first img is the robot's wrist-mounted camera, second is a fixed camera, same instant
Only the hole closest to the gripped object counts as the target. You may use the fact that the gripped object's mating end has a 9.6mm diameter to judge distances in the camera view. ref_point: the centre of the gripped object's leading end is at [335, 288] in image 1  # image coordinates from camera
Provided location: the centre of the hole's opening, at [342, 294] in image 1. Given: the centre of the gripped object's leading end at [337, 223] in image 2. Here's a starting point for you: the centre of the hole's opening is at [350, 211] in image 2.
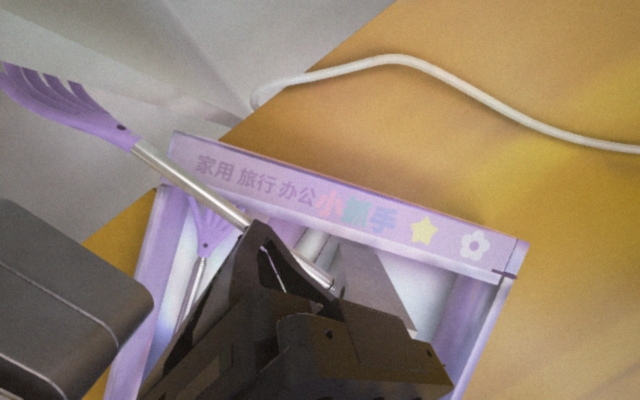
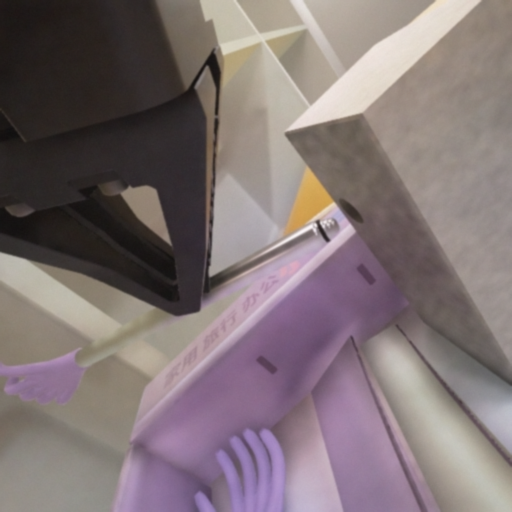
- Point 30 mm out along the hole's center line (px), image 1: [298, 279]
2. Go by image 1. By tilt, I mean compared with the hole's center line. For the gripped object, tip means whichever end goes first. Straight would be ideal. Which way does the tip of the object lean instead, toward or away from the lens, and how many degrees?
Away from the lens, 15°
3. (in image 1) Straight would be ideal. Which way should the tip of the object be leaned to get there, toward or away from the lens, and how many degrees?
Toward the lens, 15°
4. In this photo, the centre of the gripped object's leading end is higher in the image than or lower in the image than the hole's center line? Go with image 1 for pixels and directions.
Higher
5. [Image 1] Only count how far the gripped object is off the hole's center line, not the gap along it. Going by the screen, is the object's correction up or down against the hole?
The correction is down on the screen.
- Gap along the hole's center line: 5.3 mm
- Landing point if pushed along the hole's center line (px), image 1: [342, 290]
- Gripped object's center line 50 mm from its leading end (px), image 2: [220, 285]
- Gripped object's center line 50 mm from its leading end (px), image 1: [273, 244]
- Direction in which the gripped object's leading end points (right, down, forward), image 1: [0.76, 0.60, 0.23]
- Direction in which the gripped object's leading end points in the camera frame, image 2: [0.82, -0.45, -0.35]
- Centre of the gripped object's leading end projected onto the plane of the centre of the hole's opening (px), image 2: [349, 212]
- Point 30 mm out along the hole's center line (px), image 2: [282, 273]
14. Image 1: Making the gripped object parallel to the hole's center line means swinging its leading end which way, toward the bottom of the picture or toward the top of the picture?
Up
